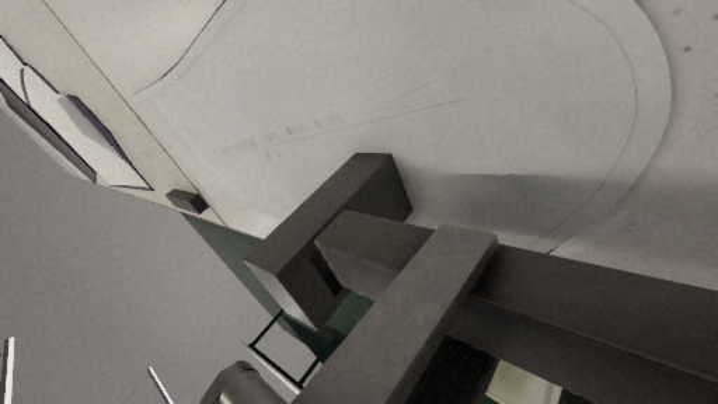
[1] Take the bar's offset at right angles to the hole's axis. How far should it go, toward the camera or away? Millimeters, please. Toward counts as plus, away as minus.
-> -22.2 mm
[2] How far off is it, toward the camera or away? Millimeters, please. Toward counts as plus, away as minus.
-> +22.2 mm
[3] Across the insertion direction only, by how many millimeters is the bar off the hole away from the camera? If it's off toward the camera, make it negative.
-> -22.2 mm
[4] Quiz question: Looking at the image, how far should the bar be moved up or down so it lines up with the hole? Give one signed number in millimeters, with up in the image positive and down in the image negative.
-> -9.9 mm
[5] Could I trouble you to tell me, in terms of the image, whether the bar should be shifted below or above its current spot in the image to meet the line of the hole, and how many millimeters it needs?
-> Below, 9.9 mm
